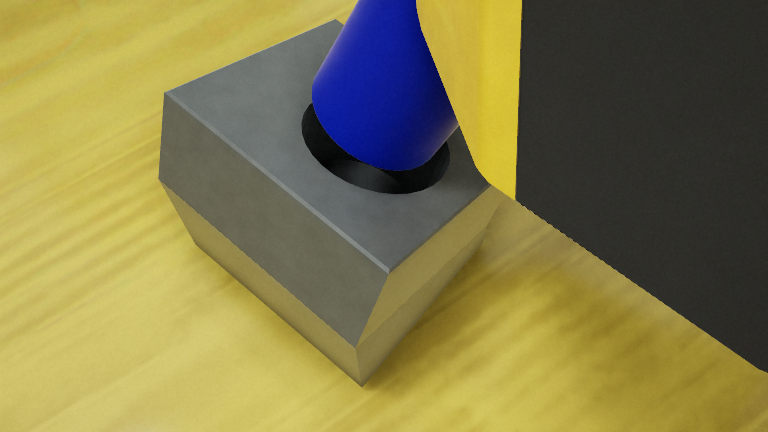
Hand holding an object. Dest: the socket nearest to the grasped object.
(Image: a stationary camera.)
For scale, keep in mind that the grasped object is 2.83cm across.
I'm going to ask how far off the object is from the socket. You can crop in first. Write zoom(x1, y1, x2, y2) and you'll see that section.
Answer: zoom(200, 0, 490, 290)
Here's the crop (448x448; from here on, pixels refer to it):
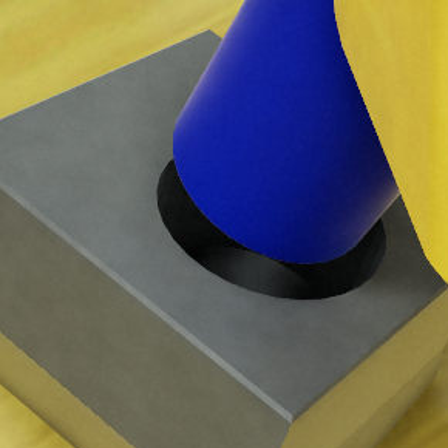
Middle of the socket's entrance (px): [273, 213]
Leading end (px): [271, 176]
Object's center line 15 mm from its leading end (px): [326, 99]
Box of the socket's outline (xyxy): [157, 137, 385, 300]
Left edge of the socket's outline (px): [161, 173]
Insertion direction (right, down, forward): [-0.27, 0.66, 0.70]
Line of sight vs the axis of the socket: 51°
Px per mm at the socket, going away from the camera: 4.7
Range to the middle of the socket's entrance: 14.7 cm
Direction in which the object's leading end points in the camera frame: [-0.45, 0.51, 0.73]
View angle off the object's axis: 49°
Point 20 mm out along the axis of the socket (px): [317, 90]
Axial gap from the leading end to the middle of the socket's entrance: 4.9 mm
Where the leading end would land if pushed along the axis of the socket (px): [262, 204]
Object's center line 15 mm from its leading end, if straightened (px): [303, 81]

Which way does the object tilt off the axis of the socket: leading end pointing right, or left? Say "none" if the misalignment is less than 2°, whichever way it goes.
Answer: Left

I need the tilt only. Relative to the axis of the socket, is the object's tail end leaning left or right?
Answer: Right

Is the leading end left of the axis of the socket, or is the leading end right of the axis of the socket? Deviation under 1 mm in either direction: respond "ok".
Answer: Left

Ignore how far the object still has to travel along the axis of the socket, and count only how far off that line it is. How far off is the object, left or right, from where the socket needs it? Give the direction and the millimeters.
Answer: 1.9 mm left

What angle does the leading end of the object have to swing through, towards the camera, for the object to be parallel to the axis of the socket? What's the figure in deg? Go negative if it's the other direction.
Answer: 5

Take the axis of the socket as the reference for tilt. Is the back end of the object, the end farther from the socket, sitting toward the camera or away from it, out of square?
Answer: Toward the camera
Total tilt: 13°
